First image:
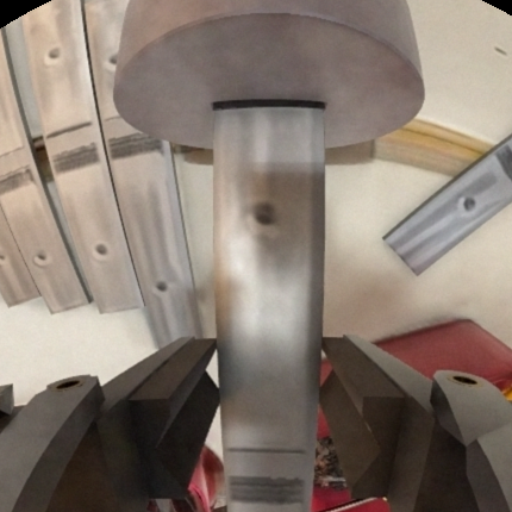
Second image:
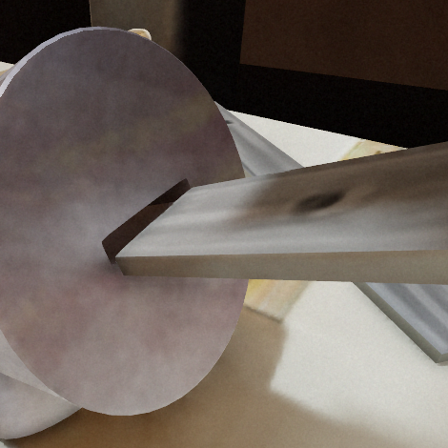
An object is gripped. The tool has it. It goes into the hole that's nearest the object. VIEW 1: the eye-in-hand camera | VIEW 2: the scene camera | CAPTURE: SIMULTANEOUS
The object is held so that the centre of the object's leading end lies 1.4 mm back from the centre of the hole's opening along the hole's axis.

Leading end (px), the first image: (268, 110)
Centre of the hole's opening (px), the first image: (269, 103)
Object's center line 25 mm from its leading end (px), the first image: (269, 177)
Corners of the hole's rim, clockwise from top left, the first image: (209, 101), (328, 101), (325, 110), (212, 111)
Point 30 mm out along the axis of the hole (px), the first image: (270, 186)
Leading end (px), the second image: (160, 226)
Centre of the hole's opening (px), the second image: (152, 217)
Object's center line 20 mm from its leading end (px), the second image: (234, 219)
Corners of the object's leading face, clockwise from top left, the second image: (113, 256), (192, 185), (199, 202), (123, 275)
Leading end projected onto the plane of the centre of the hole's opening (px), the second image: (156, 227)
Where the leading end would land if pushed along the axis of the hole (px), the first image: (268, 107)
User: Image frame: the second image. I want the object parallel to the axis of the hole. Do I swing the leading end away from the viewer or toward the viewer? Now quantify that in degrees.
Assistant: 0 degrees
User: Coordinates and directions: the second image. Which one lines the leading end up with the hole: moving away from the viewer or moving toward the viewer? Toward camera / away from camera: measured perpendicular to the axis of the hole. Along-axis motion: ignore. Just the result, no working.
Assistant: Toward
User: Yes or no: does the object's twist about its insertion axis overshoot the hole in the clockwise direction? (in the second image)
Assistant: No
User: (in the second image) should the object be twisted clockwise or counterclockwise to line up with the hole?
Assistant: clockwise
